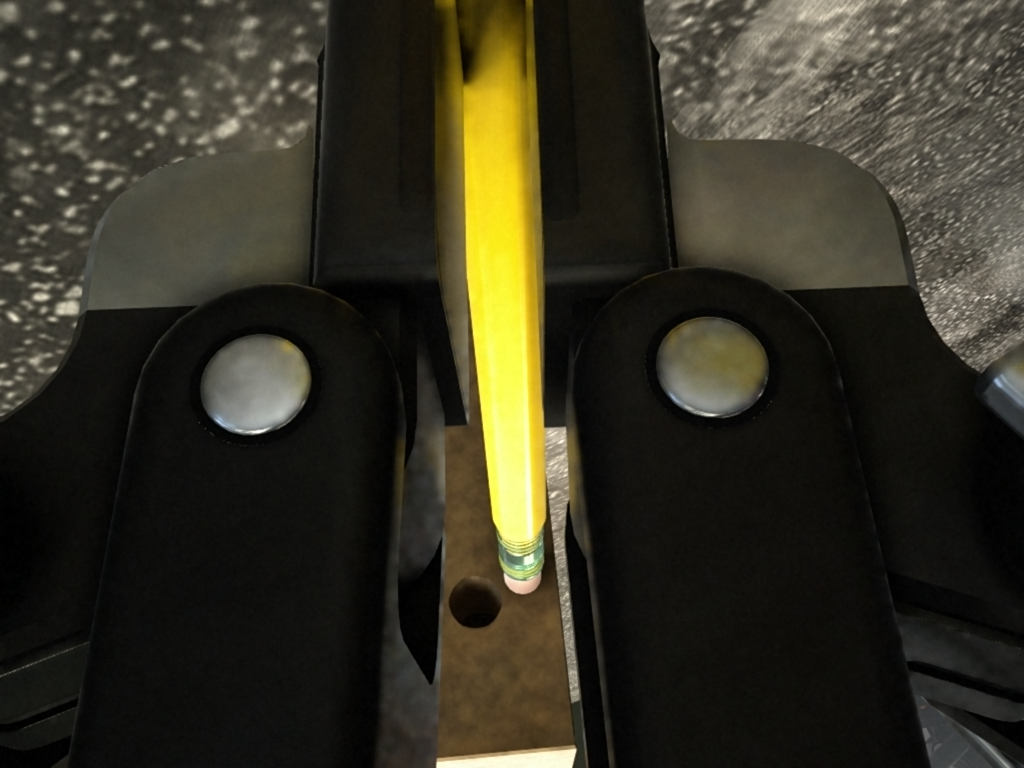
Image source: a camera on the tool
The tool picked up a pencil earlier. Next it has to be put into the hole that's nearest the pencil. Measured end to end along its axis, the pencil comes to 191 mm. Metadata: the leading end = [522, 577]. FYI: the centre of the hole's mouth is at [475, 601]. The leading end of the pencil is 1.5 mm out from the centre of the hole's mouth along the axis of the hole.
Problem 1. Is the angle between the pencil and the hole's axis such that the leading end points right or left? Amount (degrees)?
0 degrees

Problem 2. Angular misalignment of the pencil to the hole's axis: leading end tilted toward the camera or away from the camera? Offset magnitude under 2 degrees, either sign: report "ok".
toward

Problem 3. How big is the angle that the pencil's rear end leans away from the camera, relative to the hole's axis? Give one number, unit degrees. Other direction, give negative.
5

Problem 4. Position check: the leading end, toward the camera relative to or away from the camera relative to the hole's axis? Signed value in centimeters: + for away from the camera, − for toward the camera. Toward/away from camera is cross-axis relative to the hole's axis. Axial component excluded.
0.29

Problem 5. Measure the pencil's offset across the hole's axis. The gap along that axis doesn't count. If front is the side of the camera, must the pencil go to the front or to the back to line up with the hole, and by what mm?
To the front, 2.9 mm.

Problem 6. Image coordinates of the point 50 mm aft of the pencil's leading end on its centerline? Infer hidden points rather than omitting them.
[514, 437]

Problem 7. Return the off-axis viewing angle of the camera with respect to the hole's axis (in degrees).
16 degrees

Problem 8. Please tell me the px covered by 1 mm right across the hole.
5.9

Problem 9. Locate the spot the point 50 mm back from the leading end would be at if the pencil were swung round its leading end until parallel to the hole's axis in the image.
[520, 466]

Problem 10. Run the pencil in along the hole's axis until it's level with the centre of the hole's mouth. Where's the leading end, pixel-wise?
[522, 580]
